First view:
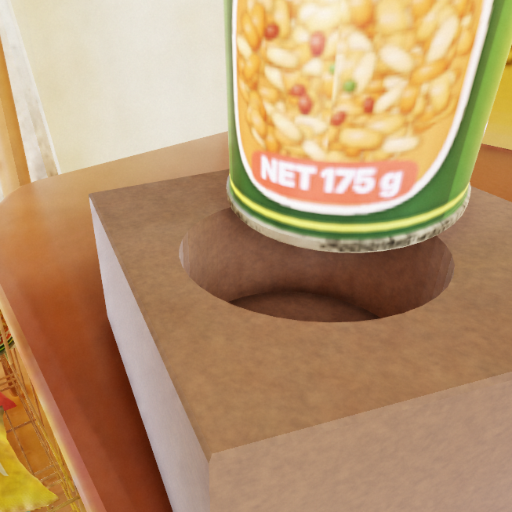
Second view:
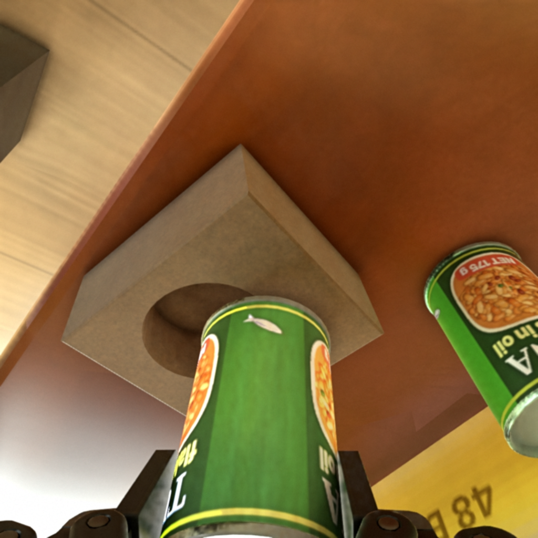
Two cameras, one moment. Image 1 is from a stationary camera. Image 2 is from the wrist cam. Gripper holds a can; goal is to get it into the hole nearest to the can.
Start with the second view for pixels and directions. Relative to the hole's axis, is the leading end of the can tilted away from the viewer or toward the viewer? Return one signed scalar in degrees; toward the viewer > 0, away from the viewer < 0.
0
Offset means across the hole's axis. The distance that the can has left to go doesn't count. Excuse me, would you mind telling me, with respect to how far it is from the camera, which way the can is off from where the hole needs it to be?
Too far from the camera
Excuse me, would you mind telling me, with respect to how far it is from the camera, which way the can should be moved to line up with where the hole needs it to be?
Nearer the camera
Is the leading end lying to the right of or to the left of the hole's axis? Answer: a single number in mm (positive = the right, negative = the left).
23.3
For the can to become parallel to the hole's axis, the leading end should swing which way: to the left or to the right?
left
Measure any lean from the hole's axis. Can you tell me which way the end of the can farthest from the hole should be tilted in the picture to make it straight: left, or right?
Right
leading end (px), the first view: (338, 187)
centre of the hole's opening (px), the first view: (306, 246)
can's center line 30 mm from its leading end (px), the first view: (354, 57)
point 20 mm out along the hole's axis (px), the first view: (315, 154)
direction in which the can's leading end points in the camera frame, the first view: [0.15, 0.76, 0.63]
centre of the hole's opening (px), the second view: (209, 334)
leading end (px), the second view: (265, 344)
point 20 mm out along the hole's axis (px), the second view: (209, 371)
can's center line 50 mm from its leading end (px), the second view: (258, 452)
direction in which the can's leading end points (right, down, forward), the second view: [0.04, -0.59, 0.81]
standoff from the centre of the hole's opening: 4.6 mm
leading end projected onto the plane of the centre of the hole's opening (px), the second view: (264, 336)
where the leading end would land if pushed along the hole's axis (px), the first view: (336, 205)
